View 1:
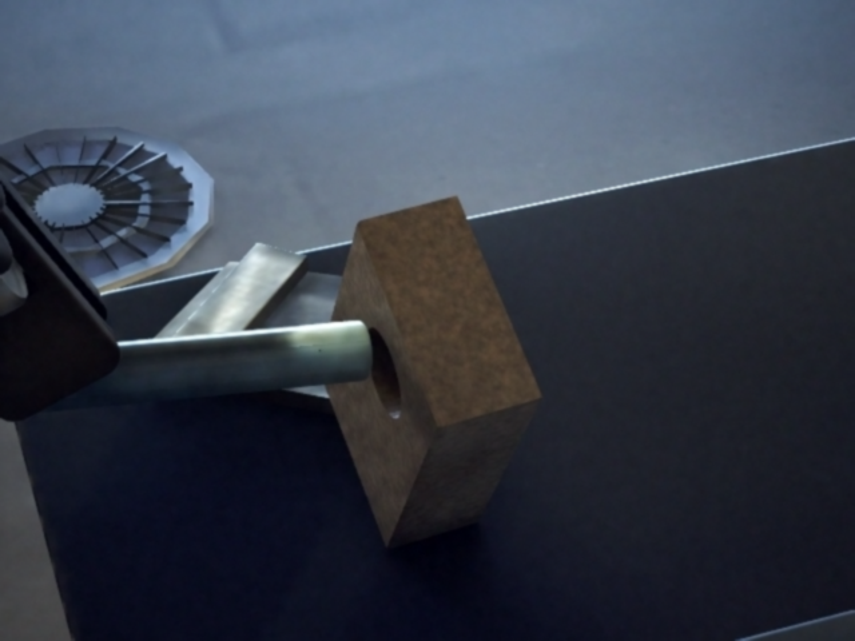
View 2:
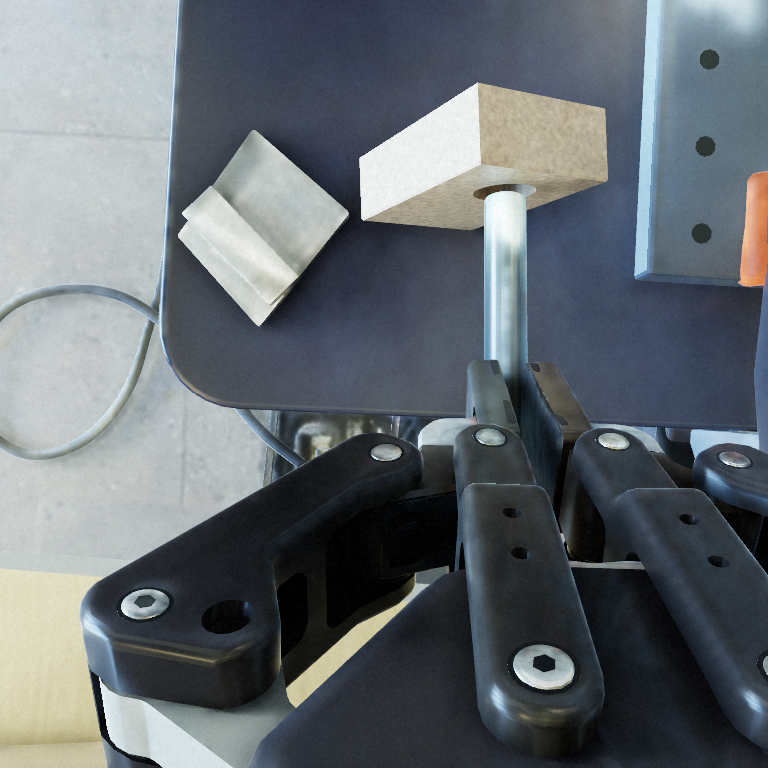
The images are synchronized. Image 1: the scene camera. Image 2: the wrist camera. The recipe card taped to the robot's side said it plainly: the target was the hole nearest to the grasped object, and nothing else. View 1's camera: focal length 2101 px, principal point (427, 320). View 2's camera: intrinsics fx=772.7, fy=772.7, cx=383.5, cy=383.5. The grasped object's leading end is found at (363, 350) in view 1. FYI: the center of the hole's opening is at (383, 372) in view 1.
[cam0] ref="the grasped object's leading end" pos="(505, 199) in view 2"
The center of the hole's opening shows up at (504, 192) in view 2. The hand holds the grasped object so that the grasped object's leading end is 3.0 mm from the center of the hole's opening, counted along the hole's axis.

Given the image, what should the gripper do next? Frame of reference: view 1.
Tilt the grasped object's back end 10 deg toward the bottom of the picture and 4 deg to the far side, pivoting on its leading end. Move the grasped object 4 mm toward the bottom of the picture and 3 mm to the far side. Then push it straight in.
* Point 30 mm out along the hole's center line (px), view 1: (210, 421)
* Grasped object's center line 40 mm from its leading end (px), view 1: (123, 373)
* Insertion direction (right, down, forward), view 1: [0.92, -0.26, 0.29]
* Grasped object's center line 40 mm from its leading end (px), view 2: (505, 359)
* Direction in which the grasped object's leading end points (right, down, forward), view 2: [0.03, -0.98, 0.19]
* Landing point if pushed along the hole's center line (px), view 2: (504, 186)
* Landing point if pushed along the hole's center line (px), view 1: (380, 345)
